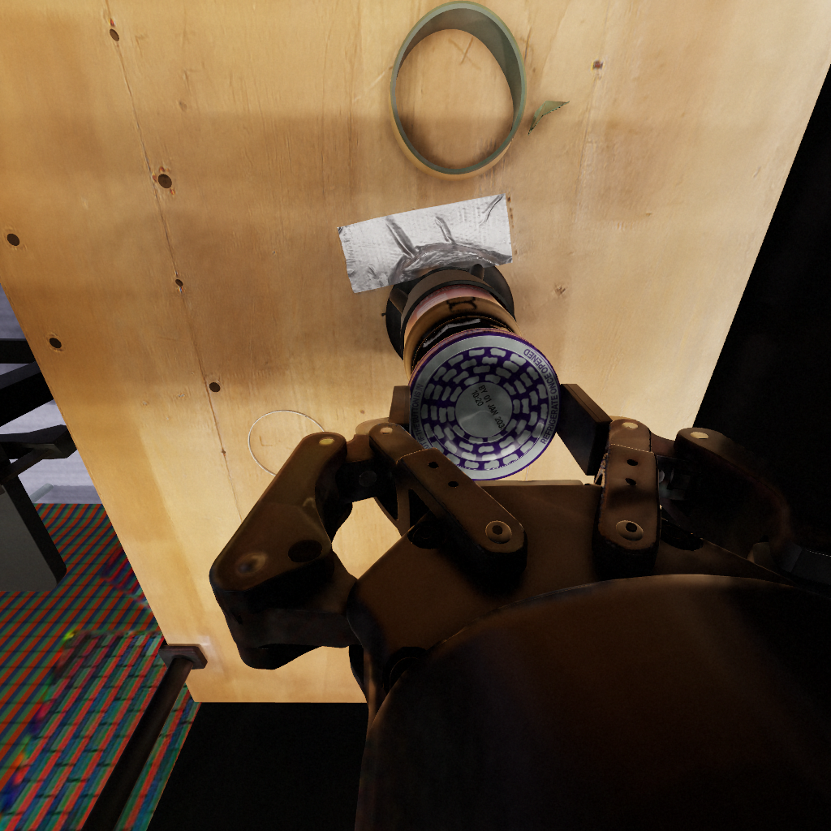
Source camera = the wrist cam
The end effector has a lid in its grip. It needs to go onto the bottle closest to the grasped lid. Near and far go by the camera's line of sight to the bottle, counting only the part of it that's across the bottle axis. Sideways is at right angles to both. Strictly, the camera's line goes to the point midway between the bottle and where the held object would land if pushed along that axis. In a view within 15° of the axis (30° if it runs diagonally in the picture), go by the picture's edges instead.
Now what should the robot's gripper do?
Swing the lid's tail end 4° left and 10° away from the camera, pivoting on its leading end. Move the lid 1.5 mm away from the camera. Then push it straight on.
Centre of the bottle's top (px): (471, 380)
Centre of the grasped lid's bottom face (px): (480, 405)
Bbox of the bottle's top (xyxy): [413, 322, 529, 430]
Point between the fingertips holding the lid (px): (480, 400)
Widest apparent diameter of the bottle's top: 117 px
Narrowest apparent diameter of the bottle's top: 105 px
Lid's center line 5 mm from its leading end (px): (482, 408)
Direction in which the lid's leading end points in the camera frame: [-0.01, -0.30, 0.96]
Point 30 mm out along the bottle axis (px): (480, 405)
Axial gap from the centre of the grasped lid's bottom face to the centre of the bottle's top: 33.2 mm
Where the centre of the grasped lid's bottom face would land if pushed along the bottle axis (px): (471, 377)
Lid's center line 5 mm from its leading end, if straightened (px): (482, 410)
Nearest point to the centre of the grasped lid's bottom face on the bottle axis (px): (481, 408)
